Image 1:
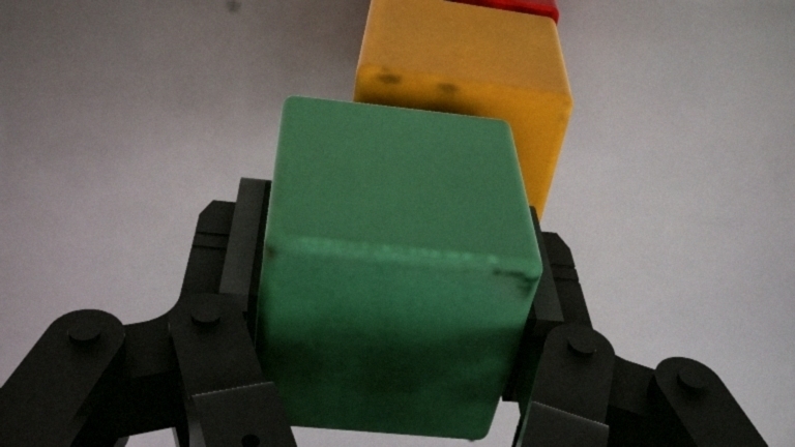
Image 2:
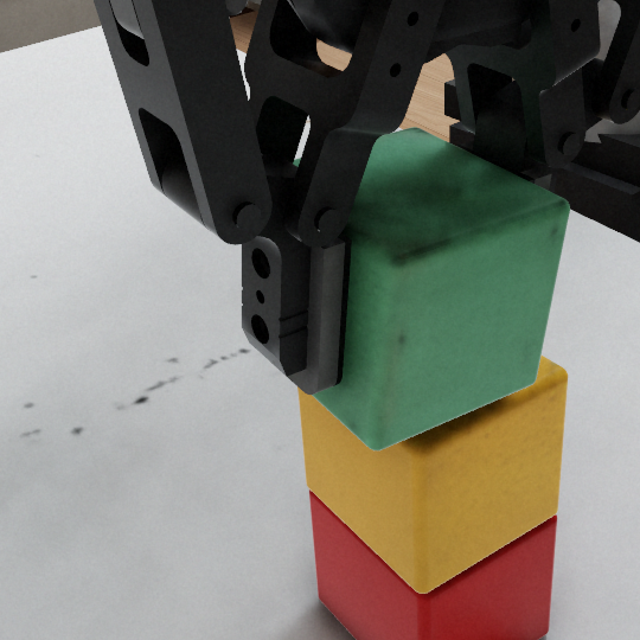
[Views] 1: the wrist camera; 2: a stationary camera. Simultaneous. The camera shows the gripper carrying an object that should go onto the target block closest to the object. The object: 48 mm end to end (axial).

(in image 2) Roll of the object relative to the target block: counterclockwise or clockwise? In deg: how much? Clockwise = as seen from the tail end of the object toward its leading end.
1 deg clockwise

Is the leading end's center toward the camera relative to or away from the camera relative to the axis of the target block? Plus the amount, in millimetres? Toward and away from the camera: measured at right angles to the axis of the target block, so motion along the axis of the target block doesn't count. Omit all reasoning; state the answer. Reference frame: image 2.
11.1 mm toward

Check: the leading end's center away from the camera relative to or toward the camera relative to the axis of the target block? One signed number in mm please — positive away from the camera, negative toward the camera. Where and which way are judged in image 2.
-11.1

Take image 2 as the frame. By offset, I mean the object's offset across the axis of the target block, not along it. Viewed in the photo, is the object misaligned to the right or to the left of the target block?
Left

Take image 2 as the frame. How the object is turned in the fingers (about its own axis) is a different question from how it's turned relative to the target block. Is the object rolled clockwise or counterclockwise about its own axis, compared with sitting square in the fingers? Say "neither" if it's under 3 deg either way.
neither

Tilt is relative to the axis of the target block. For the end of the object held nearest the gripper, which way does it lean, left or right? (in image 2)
right

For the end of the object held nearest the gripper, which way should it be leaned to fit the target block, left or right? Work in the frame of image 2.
left
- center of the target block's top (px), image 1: (447, 177)
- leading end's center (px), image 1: (382, 195)
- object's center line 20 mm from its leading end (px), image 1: (384, 254)
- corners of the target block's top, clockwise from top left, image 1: (358, 68), (575, 101), (526, 273), (335, 245)
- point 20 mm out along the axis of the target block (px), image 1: (447, 228)
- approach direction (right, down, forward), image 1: [0.05, -0.57, 0.82]
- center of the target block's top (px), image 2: (425, 359)
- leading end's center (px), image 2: (387, 363)
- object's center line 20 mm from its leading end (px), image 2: (394, 292)
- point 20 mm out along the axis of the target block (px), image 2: (424, 291)
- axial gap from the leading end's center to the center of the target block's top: 7.1 mm
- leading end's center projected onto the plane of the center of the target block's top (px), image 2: (388, 387)
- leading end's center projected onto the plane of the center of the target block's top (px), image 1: (385, 178)

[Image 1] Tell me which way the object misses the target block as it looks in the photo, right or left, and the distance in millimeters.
Left, 14.2 millimeters
